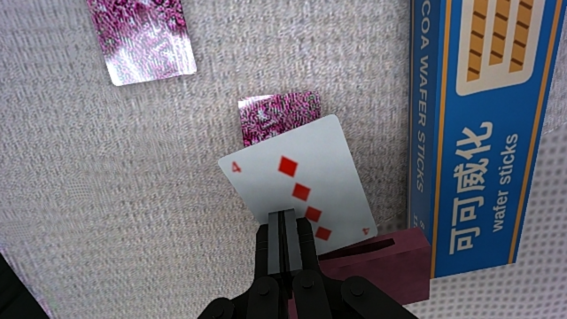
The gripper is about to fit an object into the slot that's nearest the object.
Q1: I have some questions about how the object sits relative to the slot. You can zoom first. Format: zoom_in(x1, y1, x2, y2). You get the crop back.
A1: zoom_in(200, 49, 470, 319)
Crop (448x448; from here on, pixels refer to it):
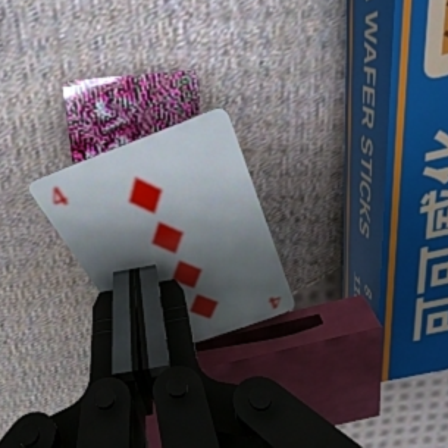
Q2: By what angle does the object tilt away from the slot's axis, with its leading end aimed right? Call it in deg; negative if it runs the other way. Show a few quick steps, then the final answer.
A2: Leading end at (219, 334)
50 mm back along its center line: (170, 240)
If it were straight, that would be at (191, 234)
The difference has a component of 21.8 px left
At about 3.32 px/mm, that's 21.8 / 3.32 = 6.6 mm
Its back end leans asin(6.6 / 50) = 8° that way, so its leading end points right
Final answer: 8
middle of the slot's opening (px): (238, 340)
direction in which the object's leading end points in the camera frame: [0.39, 0.73, 0.56]
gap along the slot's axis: 5.3 mm
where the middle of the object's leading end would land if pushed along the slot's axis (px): (222, 342)
